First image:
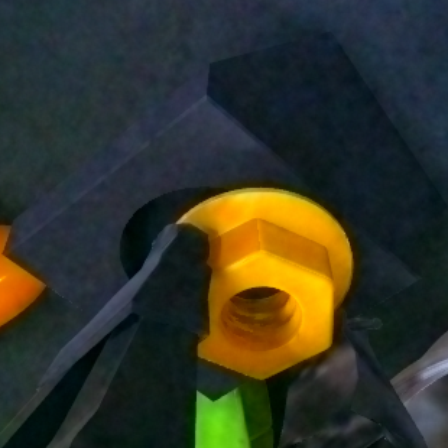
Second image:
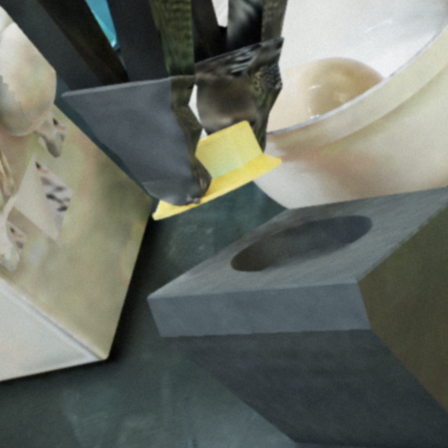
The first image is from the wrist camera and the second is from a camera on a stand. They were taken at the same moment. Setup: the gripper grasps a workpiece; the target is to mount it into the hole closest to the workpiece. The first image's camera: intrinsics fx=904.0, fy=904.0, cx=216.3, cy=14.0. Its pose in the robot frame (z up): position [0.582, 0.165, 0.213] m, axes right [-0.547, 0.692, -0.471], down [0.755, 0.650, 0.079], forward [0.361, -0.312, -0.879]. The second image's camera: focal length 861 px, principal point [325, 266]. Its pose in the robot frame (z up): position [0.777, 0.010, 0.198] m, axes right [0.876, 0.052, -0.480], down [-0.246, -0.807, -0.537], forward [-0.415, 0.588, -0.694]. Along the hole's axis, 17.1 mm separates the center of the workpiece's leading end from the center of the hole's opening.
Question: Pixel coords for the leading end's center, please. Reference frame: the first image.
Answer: [255, 268]

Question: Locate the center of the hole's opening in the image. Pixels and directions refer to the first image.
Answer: [209, 256]

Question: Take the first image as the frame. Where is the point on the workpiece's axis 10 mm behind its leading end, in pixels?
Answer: [259, 308]

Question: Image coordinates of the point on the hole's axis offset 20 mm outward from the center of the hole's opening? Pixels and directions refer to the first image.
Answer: [203, 336]

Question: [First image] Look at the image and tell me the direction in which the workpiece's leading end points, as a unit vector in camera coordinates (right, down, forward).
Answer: [-0.04, -0.41, 0.91]

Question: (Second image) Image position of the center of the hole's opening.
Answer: [301, 242]

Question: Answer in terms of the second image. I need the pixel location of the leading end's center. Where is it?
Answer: [218, 189]

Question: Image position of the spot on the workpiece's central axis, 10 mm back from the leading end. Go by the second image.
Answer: [200, 152]

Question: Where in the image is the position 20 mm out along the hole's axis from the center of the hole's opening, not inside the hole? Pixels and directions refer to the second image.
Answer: [277, 164]

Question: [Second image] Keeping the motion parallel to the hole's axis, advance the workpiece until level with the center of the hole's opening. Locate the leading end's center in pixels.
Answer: [239, 254]

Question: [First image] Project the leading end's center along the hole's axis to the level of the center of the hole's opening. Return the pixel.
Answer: [256, 202]

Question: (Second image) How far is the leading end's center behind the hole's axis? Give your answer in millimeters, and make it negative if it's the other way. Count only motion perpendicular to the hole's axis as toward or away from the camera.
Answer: 7.6

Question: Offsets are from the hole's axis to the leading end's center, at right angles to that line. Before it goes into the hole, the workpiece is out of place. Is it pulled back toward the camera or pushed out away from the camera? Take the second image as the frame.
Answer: Pushed out

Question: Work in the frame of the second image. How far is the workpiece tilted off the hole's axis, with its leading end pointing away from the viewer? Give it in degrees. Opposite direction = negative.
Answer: -4

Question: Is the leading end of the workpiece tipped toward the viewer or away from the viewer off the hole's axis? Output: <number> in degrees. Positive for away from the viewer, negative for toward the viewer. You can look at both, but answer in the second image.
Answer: -4

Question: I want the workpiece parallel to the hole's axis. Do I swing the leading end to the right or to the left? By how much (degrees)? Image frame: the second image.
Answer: Left, 7°

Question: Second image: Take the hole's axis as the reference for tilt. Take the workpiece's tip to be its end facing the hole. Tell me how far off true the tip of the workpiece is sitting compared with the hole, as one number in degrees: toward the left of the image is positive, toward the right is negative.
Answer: -7°

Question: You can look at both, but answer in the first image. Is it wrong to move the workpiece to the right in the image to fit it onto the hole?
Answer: Yes
